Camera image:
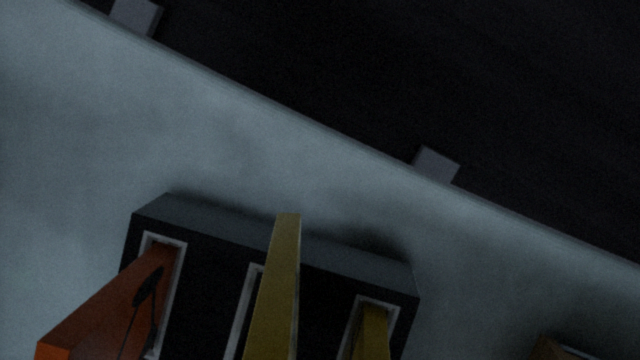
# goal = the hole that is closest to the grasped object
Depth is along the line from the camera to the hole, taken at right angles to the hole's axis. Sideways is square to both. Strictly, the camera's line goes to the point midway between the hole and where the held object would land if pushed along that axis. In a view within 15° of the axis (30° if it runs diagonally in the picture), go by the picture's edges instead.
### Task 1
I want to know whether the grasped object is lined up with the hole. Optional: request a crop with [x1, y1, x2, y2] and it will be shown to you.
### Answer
[90, 40, 410, 360]
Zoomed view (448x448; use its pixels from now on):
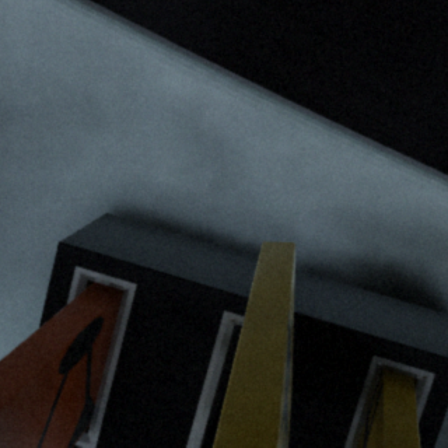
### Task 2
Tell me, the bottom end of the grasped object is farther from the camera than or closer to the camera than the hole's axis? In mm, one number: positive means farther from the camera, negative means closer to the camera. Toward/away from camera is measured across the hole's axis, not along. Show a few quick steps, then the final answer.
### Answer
Leading end at [277, 317], hole at [230, 404]
Gap along the axis ≈ 2.0 mm
Pushed straight in, it lands at [278, 314]
Its miss has a component of 100.8 px closer to the camera
Scale that way ≈ 4.26 px/mm
Offset = 100.8 / 4.26 = 23.7 mm
So: -23.7
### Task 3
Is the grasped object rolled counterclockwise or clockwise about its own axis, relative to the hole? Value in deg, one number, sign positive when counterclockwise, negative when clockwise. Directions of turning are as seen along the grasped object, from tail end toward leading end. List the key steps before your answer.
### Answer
Across its leading end, its midline runs from [261, 317] to [293, 318]
Matched to the hole, that would run from [261, 313] to [293, 322]
So it's rolled about 14° counterclockwise
So: 14
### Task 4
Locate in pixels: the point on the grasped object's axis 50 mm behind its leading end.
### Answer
[263, 429]
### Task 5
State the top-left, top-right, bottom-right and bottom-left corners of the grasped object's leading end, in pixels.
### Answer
[262, 241], [295, 241], [291, 391], [259, 391]
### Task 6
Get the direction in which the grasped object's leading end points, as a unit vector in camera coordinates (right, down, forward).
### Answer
[-0.01, -0.20, 0.98]
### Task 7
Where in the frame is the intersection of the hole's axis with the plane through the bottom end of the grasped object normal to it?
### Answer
[229, 408]
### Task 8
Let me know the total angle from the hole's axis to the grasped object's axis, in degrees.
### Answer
5 degrees
